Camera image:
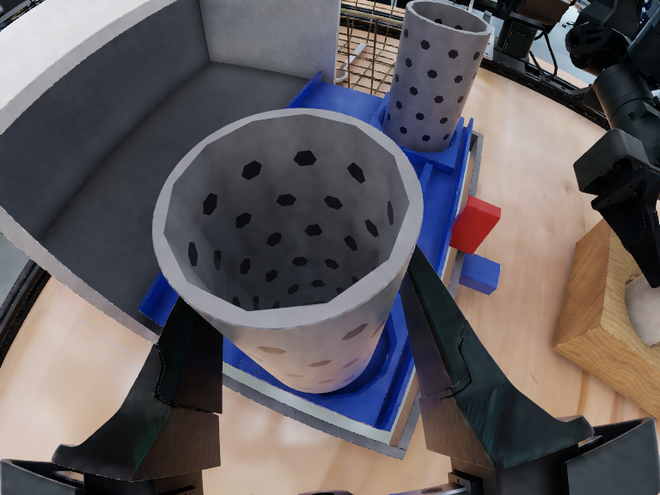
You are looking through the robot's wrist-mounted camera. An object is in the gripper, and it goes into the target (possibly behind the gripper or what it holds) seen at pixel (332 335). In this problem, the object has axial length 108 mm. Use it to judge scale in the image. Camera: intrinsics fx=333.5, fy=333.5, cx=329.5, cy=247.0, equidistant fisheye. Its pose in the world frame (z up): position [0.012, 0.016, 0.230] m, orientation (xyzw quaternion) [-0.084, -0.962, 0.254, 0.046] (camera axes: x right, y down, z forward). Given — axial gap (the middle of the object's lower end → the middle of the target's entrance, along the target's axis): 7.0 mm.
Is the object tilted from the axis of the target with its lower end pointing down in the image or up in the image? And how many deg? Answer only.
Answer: 1° down

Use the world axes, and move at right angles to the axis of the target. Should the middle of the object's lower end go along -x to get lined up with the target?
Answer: yes

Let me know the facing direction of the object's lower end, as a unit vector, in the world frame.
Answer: [-0.07, 0.02, -1.00]

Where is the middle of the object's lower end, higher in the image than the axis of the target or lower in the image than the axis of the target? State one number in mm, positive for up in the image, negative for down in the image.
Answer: -2.0

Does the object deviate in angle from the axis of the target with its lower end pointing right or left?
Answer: right

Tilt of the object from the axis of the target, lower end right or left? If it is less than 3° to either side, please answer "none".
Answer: right

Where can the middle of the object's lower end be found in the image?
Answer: [316, 335]

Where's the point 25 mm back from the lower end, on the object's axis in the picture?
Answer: [312, 319]

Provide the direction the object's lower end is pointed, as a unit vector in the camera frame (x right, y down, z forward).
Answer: [0.03, 0.51, 0.86]

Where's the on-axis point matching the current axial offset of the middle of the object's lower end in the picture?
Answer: [333, 331]

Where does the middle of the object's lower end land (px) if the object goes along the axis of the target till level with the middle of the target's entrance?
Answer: [316, 338]
